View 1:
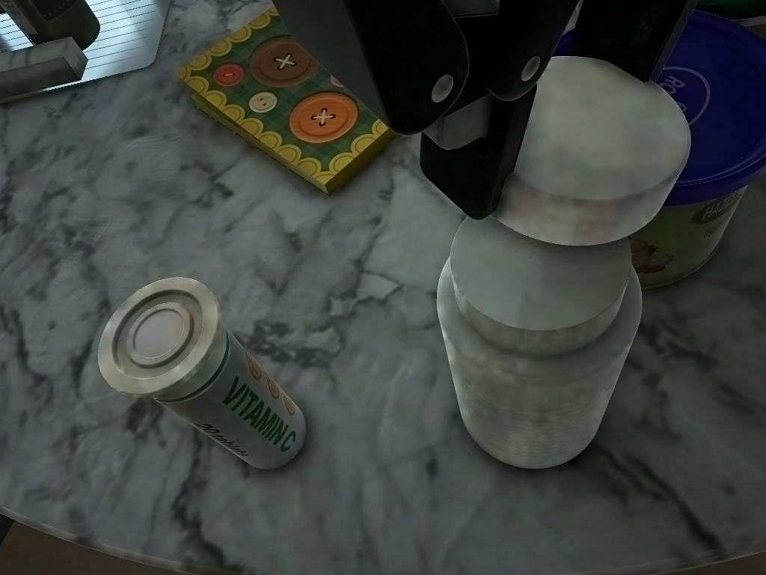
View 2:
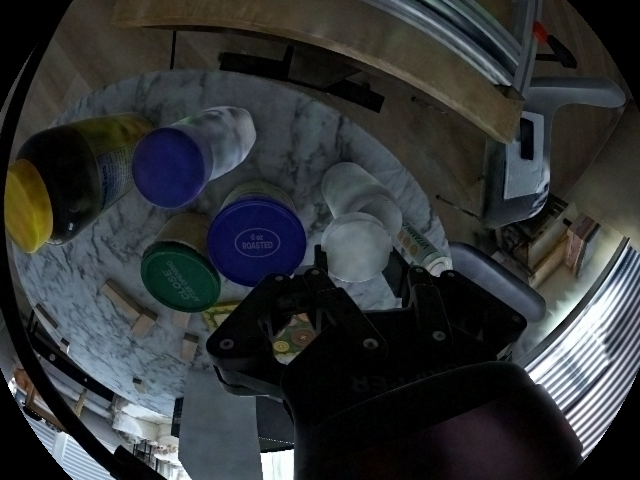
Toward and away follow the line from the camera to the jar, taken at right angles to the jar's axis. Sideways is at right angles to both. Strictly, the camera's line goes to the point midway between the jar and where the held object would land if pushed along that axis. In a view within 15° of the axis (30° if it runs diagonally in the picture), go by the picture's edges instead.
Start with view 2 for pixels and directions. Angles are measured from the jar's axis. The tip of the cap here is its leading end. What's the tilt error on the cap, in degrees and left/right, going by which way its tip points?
3° right

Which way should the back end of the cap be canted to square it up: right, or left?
It should be canted right.

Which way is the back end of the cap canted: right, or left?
It's canted left.

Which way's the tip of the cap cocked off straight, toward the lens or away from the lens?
Away

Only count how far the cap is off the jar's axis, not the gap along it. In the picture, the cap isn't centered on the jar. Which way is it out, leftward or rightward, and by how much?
Leftward, 20 mm
